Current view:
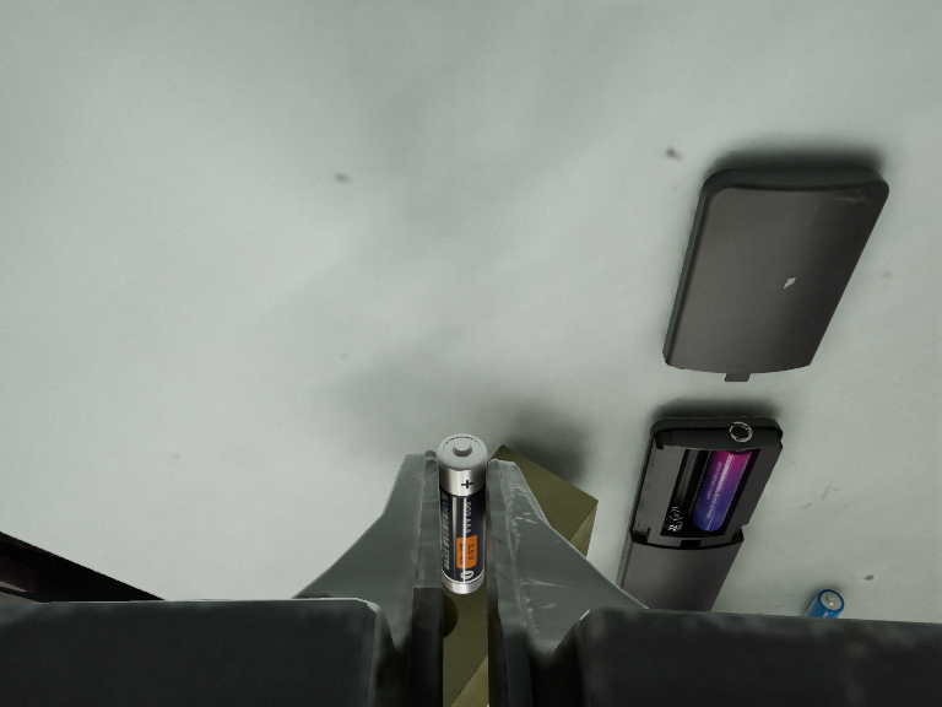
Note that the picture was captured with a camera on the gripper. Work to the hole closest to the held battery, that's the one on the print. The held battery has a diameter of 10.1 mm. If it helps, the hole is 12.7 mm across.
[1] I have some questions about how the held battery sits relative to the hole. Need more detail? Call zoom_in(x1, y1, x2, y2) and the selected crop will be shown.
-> zoom_in(330, 450, 570, 690)
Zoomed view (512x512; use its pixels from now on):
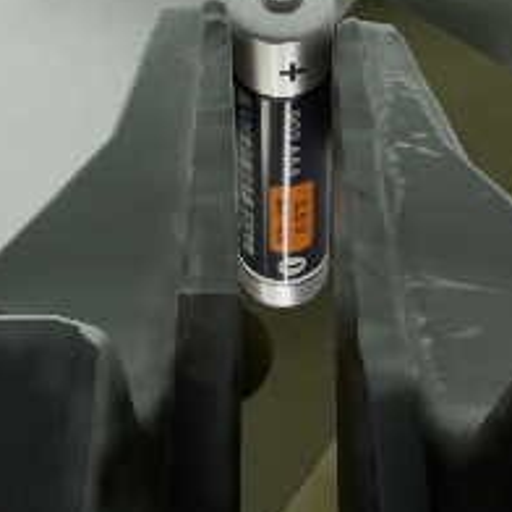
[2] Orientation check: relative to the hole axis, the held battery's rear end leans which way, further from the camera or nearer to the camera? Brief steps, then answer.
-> If it were straight, the held battery would be seen about 27° from end-on
It's seen about 35° from end-on
Its rear end leans 35 - 27 = 8° further from the camera, so its leading end points nearer to the camera
Answer: further
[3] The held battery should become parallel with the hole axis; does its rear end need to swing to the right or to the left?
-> left
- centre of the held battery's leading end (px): (283, 269)
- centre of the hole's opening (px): (221, 353)
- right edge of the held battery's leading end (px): (327, 266)
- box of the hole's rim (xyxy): [169, 304, 273, 405]
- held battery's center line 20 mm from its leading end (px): (282, 154)
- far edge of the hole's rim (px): (218, 304)
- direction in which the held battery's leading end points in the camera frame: [0.00, 0.79, 0.61]
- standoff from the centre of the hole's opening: 20.9 mm
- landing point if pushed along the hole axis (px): (286, 351)
